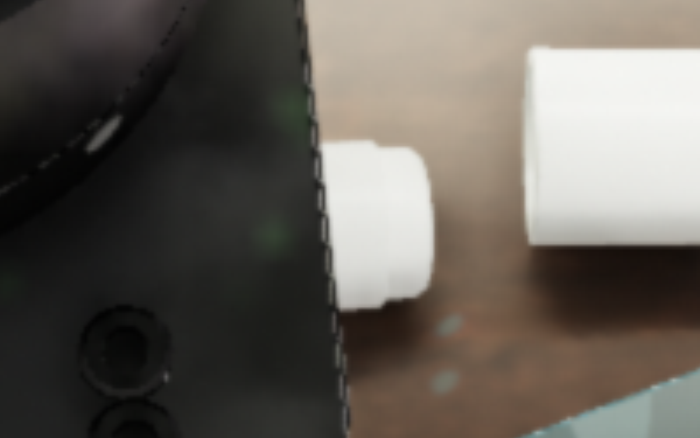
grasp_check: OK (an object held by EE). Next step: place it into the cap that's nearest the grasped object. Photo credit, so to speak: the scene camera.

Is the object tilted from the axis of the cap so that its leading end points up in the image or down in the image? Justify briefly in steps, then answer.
Leading end at (419, 221)
10 mm back along its center line: (319, 227)
If it were straight, that would be at (318, 222)
The difference has a component of 4.6 px down in the image
At about 10.17 px/mm, that's 4.6 / 10.17 = 0.5 mm
Its tail end leans asin(0.5 / 10) = 3° that way, so its leading end points up in the image
Answer: up
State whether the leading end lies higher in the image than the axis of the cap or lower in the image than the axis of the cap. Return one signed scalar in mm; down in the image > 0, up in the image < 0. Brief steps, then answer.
Leading end at (419, 221), cap at (529, 147)
Gap along the axis ≈ 10.9 mm
Pushed straight in, it lands at (529, 221)
Its miss has a component of 74.2 px down in the image
Scale that way ≈ 10.1 px/mm
Offset = 74.2 / 10.1 = 7.3 mm
Answer: 7.3
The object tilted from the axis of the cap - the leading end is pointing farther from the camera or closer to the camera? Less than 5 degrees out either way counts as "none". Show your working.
If it were straight, the object would be seen about 89° from end-on
It's seen about 79° from end-on
Its tail end leans 89 - 79 = 10° closer to the camera, so its leading end points farther from the camera
Answer: farther
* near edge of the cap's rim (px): (534, 145)
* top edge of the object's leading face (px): (415, 146)
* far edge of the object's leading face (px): (405, 221)
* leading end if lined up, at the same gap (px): (419, 147)
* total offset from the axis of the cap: 7.5 mm
